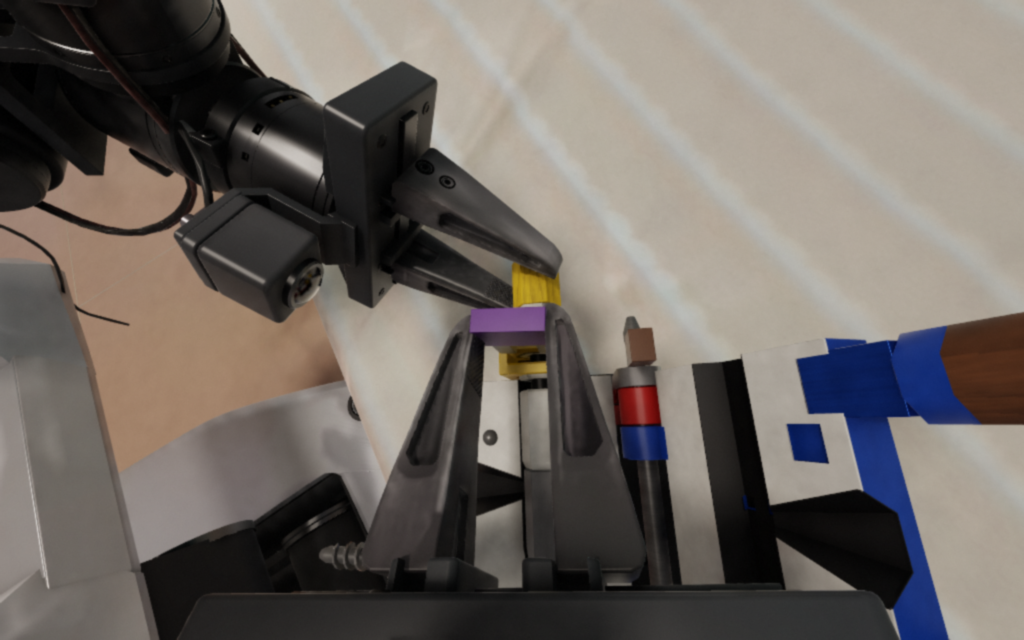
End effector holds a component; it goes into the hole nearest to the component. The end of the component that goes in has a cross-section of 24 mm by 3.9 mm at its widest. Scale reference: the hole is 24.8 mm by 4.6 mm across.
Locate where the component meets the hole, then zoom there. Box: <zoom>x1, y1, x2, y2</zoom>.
<zoom>480, 290, 610, 420</zoom>
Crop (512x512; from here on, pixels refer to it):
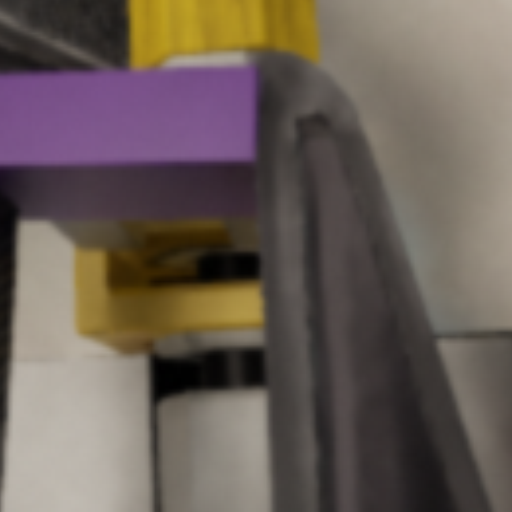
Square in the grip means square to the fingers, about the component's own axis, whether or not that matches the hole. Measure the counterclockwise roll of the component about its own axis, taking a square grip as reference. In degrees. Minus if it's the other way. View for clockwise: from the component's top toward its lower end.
-6
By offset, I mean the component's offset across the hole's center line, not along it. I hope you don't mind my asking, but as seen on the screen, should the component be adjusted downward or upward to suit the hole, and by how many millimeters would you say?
Downward, 1.7 mm
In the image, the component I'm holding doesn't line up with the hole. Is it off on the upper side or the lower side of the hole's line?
upper
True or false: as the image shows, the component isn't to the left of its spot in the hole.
False
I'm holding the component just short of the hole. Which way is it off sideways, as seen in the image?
Left.
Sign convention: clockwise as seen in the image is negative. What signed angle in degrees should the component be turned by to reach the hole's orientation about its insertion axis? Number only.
3
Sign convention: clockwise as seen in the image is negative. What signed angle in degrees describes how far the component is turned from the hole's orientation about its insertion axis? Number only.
-3
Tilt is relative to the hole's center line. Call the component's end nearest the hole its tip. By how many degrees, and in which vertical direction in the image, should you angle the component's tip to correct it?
4° up
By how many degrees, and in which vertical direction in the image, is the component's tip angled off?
4° down
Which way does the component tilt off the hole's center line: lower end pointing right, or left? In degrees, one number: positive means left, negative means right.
-1
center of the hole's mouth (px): (219, 258)
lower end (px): (196, 238)
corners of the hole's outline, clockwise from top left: (106, 236), (334, 221), (338, 281), (107, 295)
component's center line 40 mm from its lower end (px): (112, 125)
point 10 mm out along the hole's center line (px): (206, 243)
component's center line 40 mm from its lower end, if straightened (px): (121, 155)
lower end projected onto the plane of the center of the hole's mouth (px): (201, 243)
